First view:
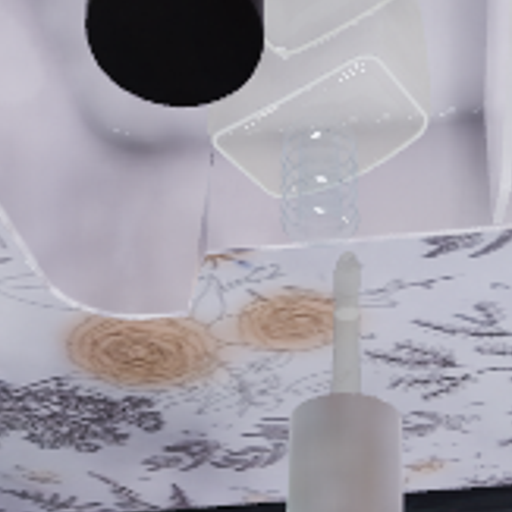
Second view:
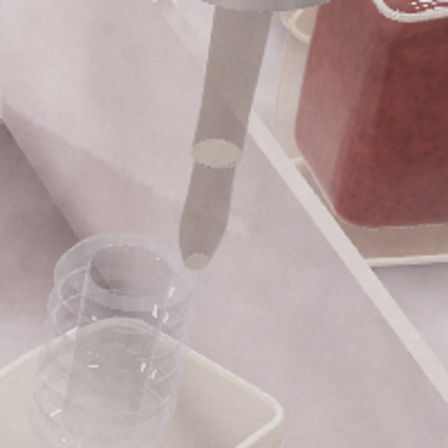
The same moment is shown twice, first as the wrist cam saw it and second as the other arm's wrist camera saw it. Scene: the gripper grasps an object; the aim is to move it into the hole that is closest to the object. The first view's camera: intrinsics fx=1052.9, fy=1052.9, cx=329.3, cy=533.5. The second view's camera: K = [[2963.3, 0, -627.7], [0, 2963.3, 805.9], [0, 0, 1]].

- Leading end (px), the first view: (347, 255)
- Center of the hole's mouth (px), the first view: (320, 227)
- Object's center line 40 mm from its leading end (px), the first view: (344, 506)
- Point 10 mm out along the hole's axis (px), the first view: (321, 285)
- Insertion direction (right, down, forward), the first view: [-0.01, -0.93, 0.35]
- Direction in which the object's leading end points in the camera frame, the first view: [0.01, -0.93, 0.36]
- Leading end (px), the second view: (196, 261)
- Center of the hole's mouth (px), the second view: (130, 271)
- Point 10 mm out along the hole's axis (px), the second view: (152, 165)
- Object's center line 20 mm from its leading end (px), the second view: (238, 38)
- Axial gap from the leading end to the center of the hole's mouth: 2.8 mm
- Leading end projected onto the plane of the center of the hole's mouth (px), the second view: (189, 290)
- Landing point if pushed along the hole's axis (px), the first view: (346, 239)
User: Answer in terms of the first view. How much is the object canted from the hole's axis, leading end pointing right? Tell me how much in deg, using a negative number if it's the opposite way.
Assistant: 2
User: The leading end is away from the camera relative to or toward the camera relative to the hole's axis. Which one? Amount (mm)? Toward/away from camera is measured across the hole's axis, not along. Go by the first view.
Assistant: Away, 3.1 mm
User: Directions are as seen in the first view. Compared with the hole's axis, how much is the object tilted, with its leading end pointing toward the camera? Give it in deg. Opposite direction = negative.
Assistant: -1
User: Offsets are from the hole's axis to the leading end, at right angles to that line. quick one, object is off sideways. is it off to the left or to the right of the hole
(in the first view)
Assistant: to the right
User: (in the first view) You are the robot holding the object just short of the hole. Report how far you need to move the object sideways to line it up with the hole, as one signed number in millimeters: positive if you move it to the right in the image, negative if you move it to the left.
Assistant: -3.8 mm
